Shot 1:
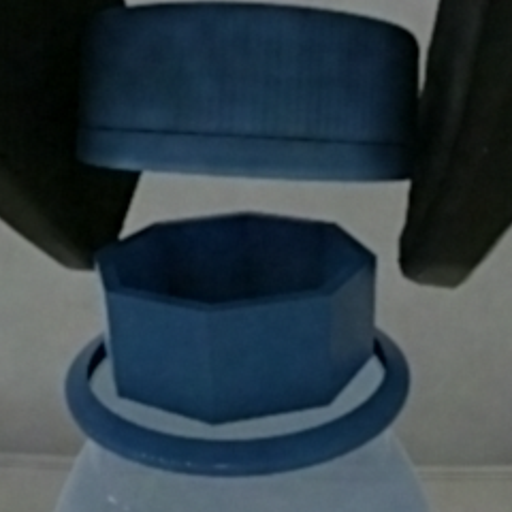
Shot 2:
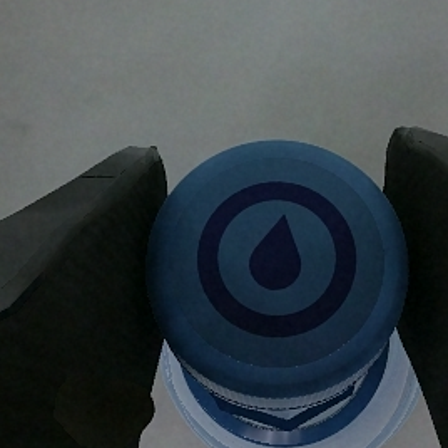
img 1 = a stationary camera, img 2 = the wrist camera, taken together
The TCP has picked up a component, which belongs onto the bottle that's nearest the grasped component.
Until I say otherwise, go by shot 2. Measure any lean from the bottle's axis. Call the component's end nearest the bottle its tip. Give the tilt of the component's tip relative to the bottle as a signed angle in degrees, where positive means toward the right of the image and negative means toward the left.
-4°
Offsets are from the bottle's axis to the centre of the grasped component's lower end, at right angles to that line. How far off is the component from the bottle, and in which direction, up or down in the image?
6.1 mm up
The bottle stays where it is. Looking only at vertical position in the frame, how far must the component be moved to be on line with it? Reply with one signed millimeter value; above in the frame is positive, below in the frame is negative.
-6.1 mm
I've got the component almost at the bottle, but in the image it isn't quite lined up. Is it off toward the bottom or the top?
top
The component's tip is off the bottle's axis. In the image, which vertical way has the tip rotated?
Down
